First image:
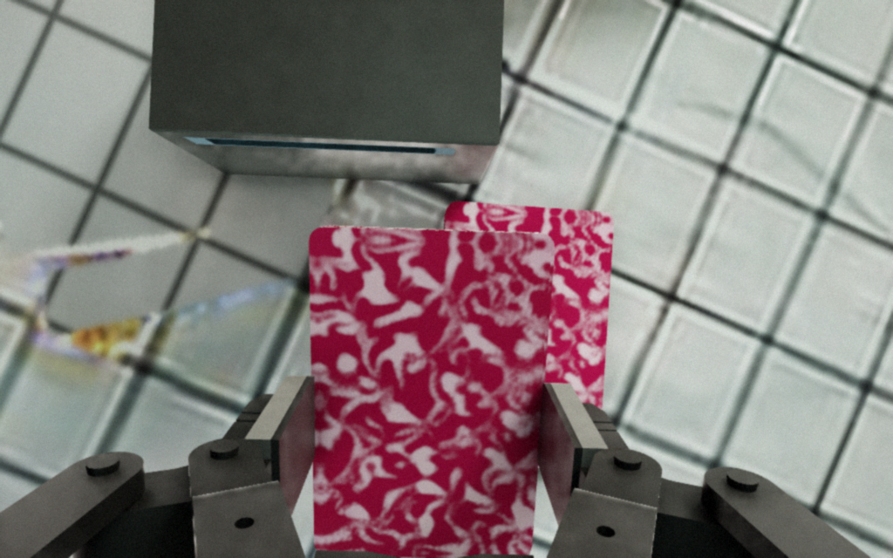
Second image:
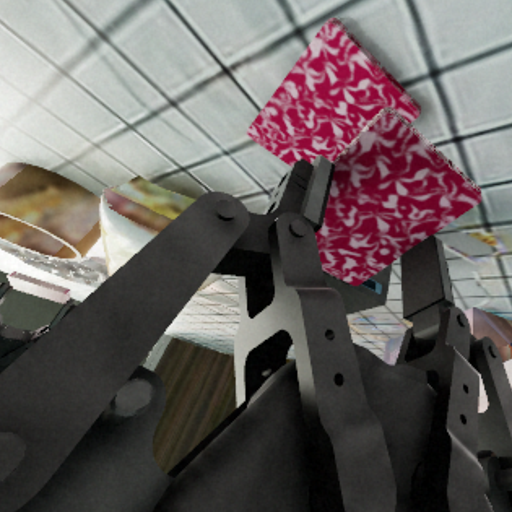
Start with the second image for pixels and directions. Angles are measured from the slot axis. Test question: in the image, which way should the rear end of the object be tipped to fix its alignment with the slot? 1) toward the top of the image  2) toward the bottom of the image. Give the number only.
2
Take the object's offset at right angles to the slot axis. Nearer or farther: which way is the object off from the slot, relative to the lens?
Nearer
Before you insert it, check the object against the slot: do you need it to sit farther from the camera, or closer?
Farther
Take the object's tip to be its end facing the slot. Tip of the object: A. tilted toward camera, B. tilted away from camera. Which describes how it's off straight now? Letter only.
A
